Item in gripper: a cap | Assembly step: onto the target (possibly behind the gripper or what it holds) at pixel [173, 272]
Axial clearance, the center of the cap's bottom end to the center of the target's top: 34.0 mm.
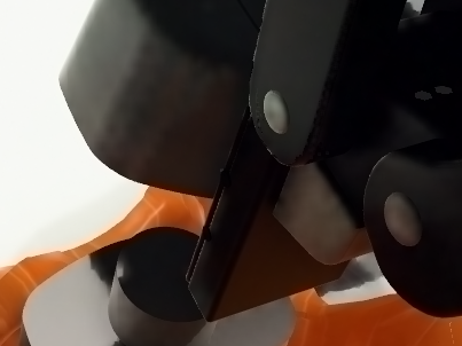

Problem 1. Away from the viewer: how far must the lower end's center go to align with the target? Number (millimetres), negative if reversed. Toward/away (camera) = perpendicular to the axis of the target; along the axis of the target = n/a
-2

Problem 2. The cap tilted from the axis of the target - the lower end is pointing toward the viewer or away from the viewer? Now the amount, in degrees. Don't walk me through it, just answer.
toward, 7.0°

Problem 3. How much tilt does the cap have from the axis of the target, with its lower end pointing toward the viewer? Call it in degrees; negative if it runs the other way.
7.0
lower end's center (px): [220, 112]
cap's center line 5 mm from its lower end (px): [237, 86]
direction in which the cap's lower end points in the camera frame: [-0.35, 0.64, 0.68]
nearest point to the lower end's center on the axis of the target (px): [216, 125]
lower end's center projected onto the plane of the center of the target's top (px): [176, 260]
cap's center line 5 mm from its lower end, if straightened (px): [227, 86]
